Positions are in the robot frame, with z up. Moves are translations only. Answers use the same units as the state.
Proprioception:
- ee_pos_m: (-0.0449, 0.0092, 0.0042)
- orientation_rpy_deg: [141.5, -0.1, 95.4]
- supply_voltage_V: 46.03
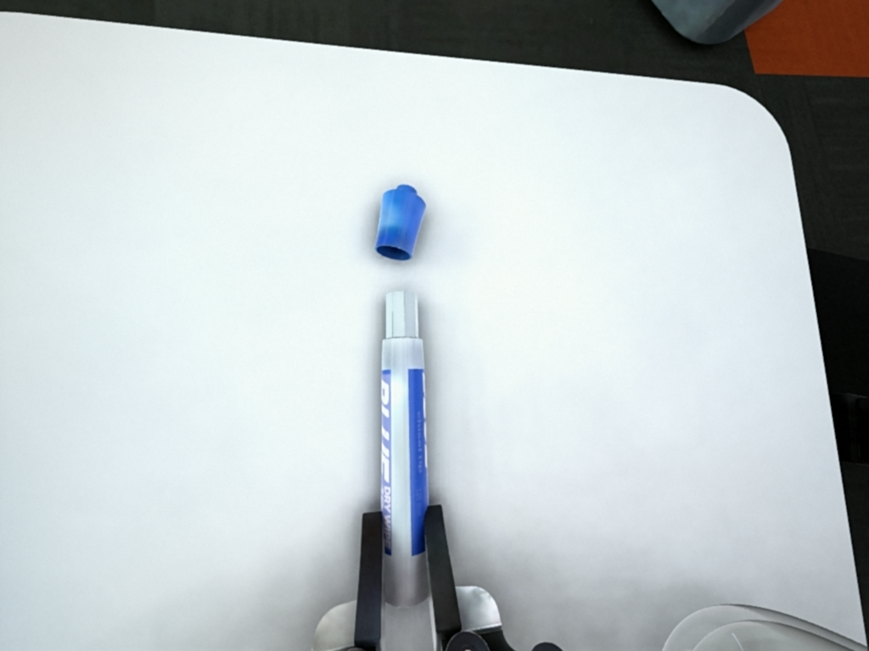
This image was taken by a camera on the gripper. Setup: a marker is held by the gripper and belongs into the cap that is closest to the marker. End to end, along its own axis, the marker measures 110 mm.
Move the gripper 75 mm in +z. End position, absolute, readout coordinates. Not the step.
(-0.0449, 0.0092, 0.0792)
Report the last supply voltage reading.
46.03 V
